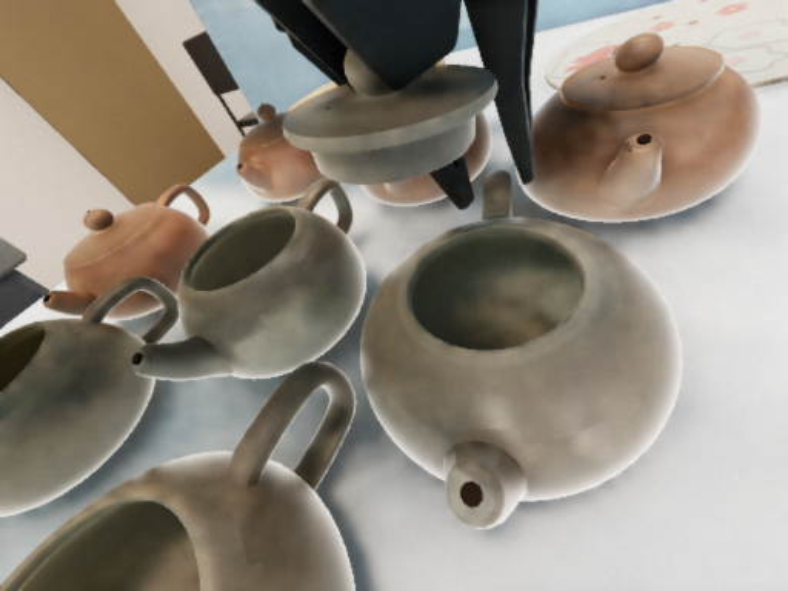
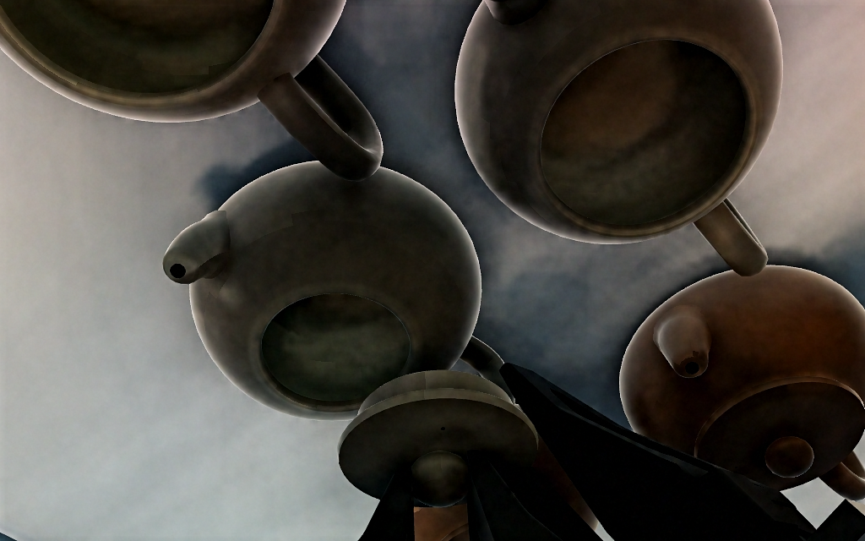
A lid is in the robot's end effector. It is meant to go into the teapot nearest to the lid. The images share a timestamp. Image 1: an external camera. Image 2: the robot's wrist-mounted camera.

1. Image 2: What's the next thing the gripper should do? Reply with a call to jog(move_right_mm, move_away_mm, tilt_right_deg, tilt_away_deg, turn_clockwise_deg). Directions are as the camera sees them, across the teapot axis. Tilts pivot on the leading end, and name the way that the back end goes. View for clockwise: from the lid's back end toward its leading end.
jog(-23.8, 6.0, 1, -8, 0)

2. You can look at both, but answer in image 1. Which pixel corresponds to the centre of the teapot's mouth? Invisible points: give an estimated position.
(487, 278)

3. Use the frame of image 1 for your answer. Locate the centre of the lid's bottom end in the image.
(394, 147)

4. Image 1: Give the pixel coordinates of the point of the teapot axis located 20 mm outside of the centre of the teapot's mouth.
(477, 209)

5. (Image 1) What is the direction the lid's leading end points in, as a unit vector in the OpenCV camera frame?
[0.18, 0.69, 0.70]

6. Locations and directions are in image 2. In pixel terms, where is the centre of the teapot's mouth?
(336, 354)

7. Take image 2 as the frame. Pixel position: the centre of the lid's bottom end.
(435, 417)

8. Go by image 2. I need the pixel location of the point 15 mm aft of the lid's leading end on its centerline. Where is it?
(439, 475)

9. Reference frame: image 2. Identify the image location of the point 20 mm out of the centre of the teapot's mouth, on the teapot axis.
(334, 411)

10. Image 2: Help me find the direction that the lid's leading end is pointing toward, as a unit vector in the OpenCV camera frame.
[-0.05, -0.70, 0.71]

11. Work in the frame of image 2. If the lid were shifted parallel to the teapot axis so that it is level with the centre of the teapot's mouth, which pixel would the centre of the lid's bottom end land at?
(427, 334)

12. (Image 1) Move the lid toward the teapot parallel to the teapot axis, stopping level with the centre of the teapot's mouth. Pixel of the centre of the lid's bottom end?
(423, 242)

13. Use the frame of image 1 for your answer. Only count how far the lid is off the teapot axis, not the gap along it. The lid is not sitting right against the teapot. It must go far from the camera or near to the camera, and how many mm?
Near to the camera, by 20.1 mm.
